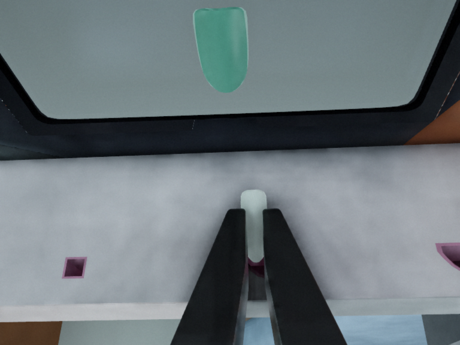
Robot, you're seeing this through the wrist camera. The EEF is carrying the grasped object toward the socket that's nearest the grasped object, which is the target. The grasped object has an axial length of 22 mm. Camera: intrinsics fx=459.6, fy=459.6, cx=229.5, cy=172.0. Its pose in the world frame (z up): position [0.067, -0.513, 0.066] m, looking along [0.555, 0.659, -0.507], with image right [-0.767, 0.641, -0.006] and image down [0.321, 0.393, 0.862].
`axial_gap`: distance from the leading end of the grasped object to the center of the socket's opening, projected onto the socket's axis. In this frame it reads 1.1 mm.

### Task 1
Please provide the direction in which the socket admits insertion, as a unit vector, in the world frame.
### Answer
[0.59, 0.81, 0.00]
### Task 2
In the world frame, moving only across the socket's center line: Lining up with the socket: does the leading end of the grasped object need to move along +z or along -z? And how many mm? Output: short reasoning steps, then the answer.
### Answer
Move right ≈ 2.3 mm, along [-0.81, 0.59, 0.00]
Move to the far side ≈ -0.1 mm, along [0.00, 0.00, -1.00]
z: 2.3 × 0.0 + -0.1 × -1.0 = 0.1 mm
So: +z, 0.1 mm
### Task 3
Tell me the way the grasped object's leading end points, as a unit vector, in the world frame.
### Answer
[0.53, 0.74, 0.42]
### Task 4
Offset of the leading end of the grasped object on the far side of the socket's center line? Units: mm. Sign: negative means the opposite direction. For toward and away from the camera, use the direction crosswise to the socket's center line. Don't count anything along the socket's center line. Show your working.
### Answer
Leading end at [256, 261], socket at [265, 262]
Gap along the axis ≈ 1.1 mm
Pushed straight in, it lands at [256, 262]
Its miss has a component of 0.3 px to the far side
Scale that way ≈ 3.89 px/mm
Offset = 0.3 / 3.89 = 0.1 mm
So: 0.1
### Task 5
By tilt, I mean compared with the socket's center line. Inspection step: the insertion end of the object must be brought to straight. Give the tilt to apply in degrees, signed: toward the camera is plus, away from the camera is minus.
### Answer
-25°
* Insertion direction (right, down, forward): [0.07, 0.51, 0.86]
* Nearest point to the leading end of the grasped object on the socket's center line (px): [265, 261]
